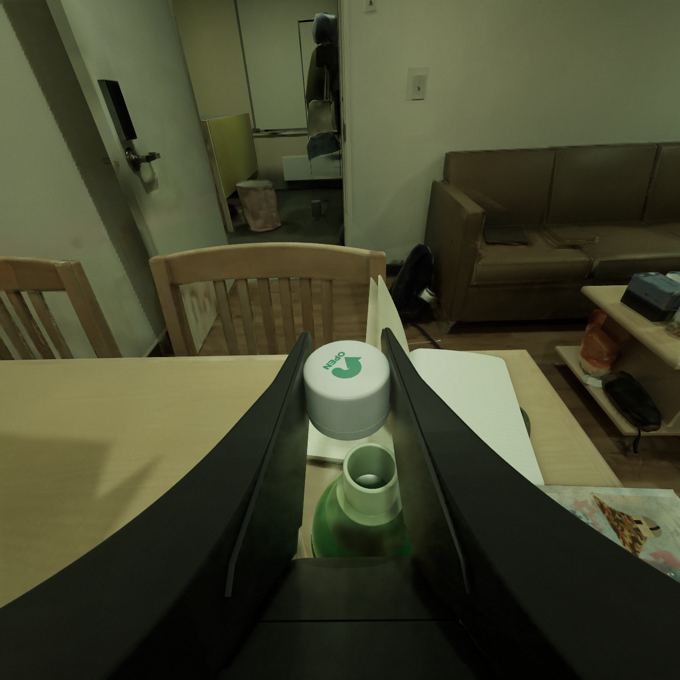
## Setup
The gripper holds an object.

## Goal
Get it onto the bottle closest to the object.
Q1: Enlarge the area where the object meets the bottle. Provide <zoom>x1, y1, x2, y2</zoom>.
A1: <zoom>240, 340, 430, 530</zoom>
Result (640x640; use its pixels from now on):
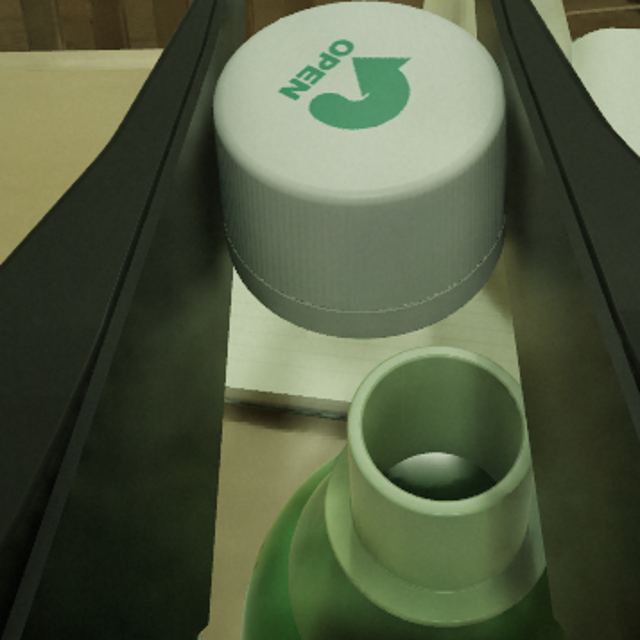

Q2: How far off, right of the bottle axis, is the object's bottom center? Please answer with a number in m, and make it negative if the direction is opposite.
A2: -0.0091
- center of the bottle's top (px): (441, 424)
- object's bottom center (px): (365, 221)
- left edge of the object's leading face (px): (228, 221)
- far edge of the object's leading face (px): (368, 124)
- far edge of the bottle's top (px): (438, 343)
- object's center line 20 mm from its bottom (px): (358, 91)
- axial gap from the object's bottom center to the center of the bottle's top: 0.0393 m
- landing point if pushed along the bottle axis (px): (373, 423)
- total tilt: 2°
